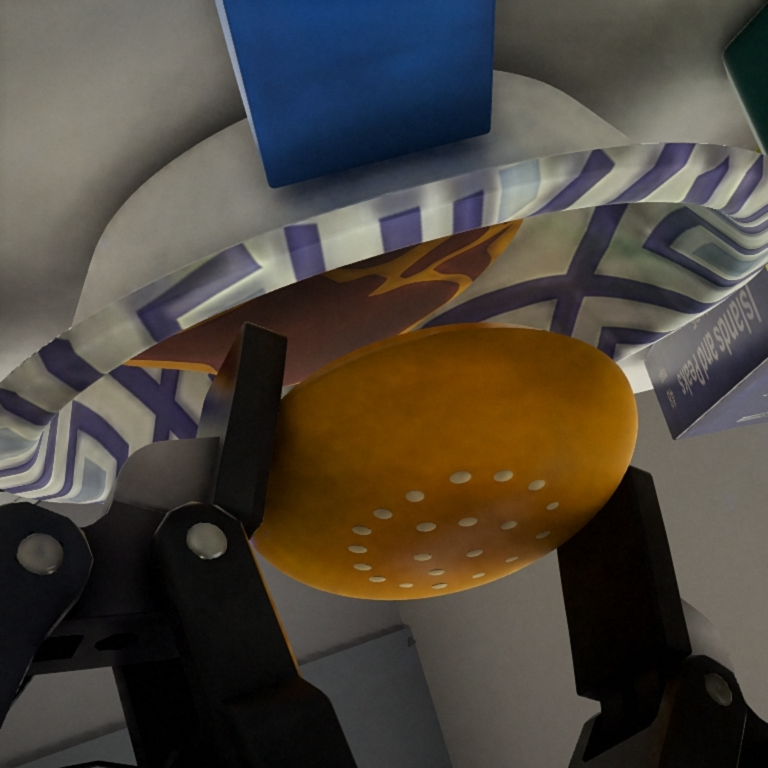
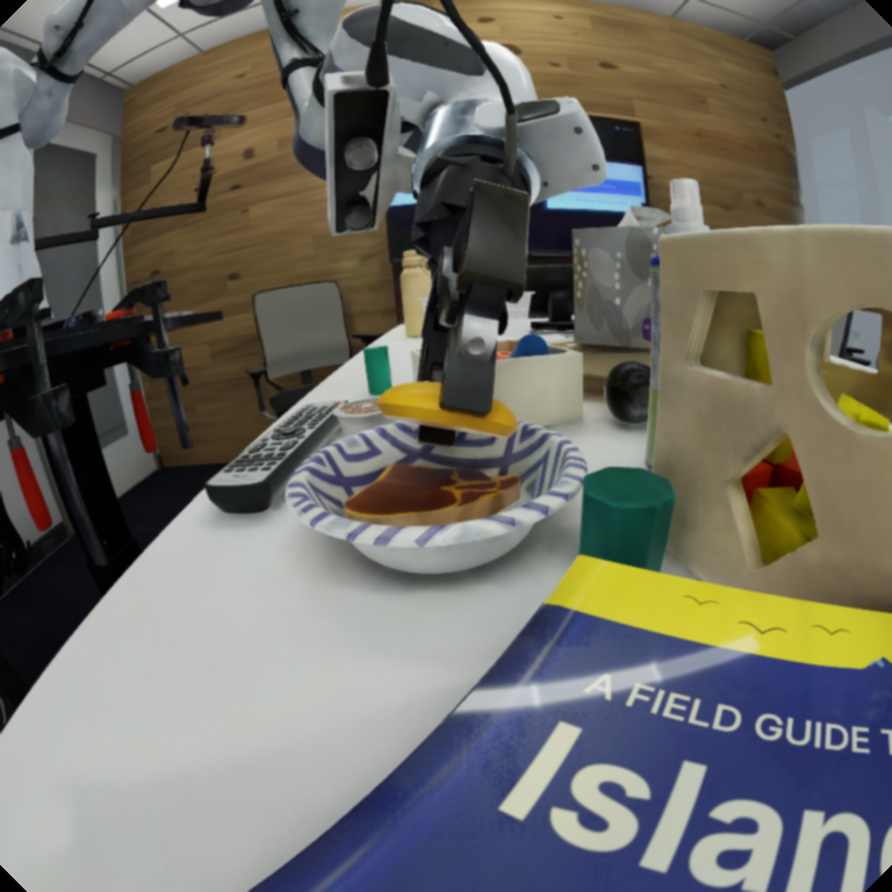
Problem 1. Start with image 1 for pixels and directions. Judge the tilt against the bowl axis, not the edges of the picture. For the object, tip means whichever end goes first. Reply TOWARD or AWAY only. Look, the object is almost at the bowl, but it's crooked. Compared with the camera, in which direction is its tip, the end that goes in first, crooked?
AWAY
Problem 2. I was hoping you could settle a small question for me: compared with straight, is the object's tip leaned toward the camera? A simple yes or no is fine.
No
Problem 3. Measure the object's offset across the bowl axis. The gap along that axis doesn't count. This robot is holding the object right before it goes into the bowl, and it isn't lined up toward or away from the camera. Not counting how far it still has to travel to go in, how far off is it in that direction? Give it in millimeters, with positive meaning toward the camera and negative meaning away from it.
+7.7 mm
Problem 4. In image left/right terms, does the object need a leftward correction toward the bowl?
Yes
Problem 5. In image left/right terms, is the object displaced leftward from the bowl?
No
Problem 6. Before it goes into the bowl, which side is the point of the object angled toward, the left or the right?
It's angled toward the right.
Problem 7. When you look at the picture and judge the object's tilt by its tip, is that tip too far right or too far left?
The tip is too far right.
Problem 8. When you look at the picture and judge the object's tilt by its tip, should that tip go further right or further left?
The tip should go further left.
